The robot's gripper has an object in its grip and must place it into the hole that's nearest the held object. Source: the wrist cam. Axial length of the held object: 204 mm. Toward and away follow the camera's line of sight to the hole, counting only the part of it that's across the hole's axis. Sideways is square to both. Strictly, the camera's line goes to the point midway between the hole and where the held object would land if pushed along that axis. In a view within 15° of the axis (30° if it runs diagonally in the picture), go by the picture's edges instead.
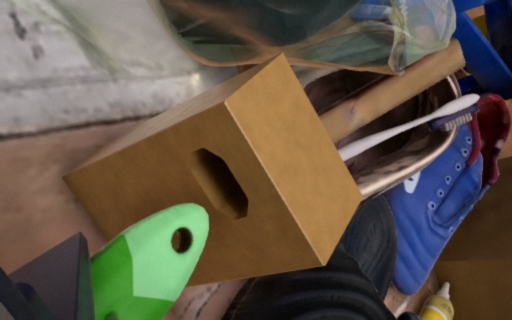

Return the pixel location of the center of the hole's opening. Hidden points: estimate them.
(219, 184)
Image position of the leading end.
(202, 210)
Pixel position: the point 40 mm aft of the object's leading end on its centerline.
(118, 297)
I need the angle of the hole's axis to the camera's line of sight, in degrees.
47 degrees
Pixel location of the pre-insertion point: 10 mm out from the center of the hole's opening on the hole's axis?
(204, 200)
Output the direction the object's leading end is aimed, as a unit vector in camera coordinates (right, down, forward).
[0.52, -0.55, 0.65]
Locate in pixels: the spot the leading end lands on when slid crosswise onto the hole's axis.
(197, 207)
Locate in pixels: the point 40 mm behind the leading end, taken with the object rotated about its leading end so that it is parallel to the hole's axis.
(125, 293)
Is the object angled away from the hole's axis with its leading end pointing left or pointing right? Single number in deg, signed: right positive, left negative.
1
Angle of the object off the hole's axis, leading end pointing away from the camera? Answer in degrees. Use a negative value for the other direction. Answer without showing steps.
-7
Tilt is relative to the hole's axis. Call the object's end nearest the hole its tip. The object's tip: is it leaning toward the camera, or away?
toward
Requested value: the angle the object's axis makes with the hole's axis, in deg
7 degrees
